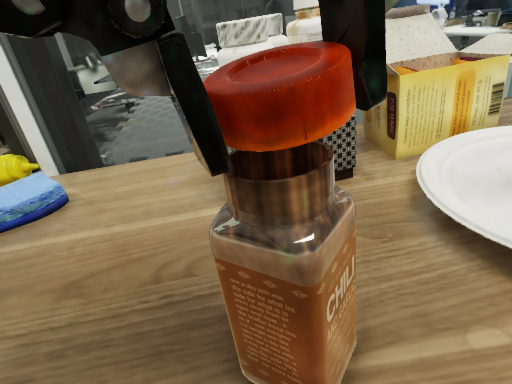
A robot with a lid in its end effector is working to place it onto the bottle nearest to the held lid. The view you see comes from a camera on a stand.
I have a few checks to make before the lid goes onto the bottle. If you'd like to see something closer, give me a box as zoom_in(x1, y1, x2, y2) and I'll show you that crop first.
zoom_in(180, 0, 430, 250)
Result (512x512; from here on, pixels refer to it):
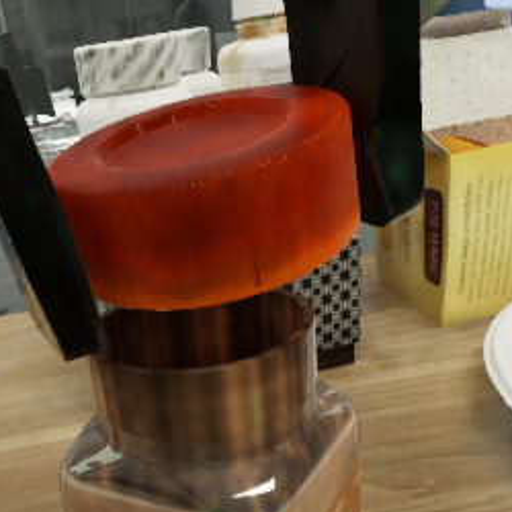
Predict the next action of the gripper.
Swing the lid's upper end 5.1° right and 7.5° away from the camera, pivoting on its bottom. Move the lid 3.9 mm left and 2.7 mm toward the camera. Then guide it straight on.
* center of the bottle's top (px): (196, 321)
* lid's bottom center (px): (211, 236)
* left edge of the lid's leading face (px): (74, 266)
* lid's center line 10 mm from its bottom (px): (199, 173)
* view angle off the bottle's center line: 67.8°
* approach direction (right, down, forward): [0.14, 0.87, 0.46]
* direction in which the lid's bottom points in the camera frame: [0.23, 0.79, 0.56]
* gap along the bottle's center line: 12.6 mm
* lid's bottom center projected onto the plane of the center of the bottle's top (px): (219, 312)
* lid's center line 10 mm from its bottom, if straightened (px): (204, 170)
